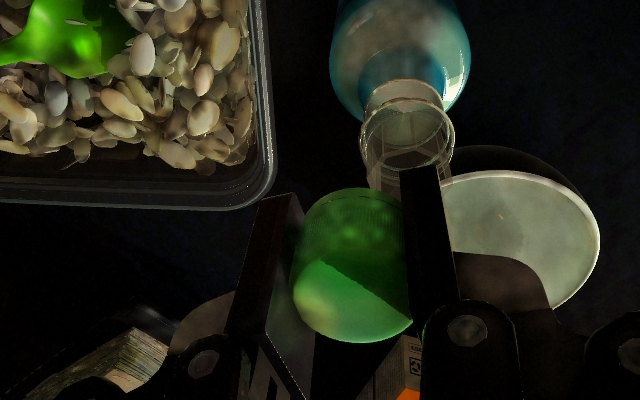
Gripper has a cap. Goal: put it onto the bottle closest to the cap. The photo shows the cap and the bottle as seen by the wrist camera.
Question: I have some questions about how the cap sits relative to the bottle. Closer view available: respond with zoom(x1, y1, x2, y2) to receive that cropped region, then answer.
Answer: zoom(160, 30, 500, 370)
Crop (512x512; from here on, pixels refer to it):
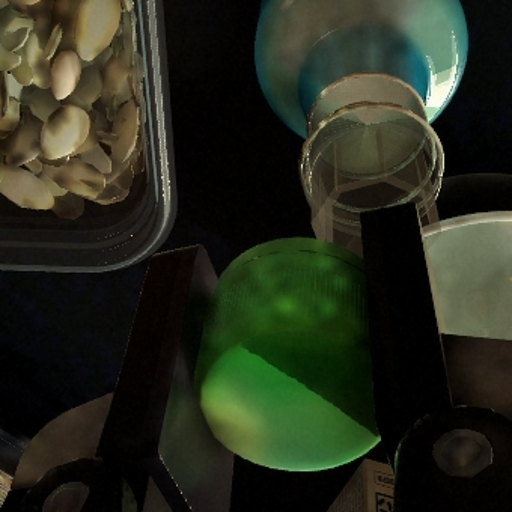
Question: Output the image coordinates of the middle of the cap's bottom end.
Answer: (300, 311)
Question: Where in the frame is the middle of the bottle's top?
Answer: (376, 228)
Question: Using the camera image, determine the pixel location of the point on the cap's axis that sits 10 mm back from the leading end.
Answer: (297, 358)
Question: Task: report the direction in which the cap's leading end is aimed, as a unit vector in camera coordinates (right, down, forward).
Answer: [0.10, -0.55, 0.83]
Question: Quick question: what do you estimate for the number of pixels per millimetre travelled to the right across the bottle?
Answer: 6.3
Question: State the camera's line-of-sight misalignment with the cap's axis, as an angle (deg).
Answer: 38
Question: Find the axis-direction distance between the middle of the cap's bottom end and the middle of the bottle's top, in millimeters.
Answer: 21
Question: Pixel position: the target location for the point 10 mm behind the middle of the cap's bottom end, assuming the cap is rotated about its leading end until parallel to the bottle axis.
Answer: (298, 363)
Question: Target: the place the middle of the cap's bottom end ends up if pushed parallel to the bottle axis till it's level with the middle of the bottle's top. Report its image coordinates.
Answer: (302, 225)
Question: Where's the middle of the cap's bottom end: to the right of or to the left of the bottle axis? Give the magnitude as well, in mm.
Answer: 12 mm left
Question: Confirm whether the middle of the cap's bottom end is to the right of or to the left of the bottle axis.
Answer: left
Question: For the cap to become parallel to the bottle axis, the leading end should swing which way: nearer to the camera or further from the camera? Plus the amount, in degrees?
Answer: 5° nearer
